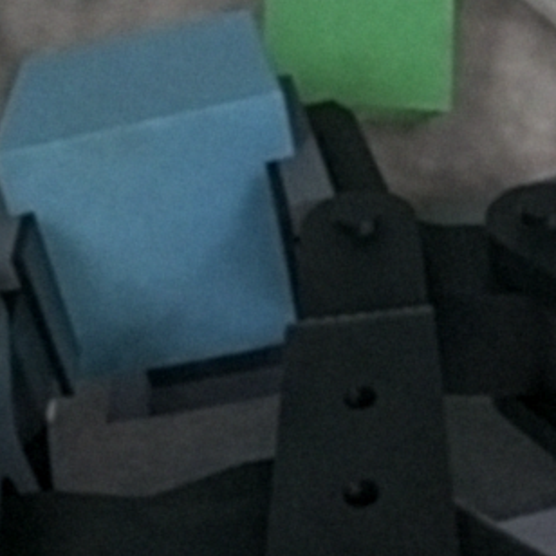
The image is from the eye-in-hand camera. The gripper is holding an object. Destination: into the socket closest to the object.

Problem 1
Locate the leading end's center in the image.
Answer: [191, 289]
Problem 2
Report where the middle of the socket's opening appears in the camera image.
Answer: [225, 336]
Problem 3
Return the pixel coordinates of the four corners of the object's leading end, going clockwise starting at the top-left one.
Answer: [82, 251], [290, 209], [326, 334], [70, 383]
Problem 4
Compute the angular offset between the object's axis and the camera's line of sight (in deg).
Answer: 56°
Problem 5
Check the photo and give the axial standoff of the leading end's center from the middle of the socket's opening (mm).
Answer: 14.7 mm
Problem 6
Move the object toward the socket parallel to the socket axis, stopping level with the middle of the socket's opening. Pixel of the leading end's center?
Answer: [211, 366]
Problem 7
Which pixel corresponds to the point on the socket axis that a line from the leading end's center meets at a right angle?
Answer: [205, 260]
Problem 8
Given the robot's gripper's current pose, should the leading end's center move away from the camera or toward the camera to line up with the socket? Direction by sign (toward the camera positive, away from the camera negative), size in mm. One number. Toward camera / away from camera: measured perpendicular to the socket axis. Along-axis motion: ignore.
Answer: -7.6
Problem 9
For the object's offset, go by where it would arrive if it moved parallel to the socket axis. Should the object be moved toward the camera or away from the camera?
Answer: away from the camera
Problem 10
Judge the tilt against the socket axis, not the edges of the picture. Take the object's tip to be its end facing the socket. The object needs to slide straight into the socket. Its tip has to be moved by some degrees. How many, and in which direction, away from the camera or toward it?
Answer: 4 degrees, toward the camera.
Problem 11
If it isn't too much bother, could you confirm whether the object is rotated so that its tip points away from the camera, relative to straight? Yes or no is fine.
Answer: Yes
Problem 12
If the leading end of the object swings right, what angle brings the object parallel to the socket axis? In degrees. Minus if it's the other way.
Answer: +1
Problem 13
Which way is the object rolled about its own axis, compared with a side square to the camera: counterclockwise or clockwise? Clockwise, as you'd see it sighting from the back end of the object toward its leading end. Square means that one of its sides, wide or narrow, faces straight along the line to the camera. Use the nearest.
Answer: clockwise
